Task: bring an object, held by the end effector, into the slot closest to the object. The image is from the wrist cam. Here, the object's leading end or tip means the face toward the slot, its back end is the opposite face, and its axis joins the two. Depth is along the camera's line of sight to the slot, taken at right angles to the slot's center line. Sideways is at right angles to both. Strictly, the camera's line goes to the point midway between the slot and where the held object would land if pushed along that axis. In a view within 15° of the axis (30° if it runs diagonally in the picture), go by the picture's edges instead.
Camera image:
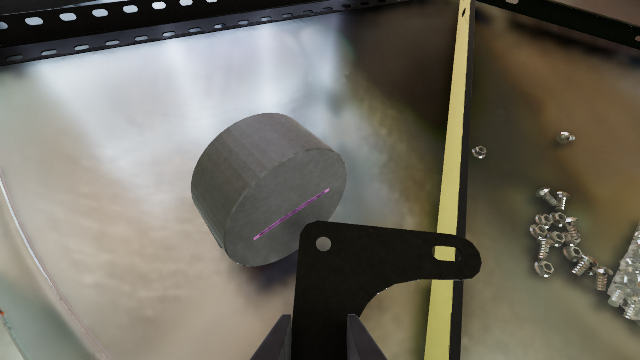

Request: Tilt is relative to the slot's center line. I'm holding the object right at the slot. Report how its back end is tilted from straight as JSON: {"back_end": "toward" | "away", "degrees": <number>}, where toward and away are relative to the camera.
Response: {"back_end": "away", "degrees": 9}
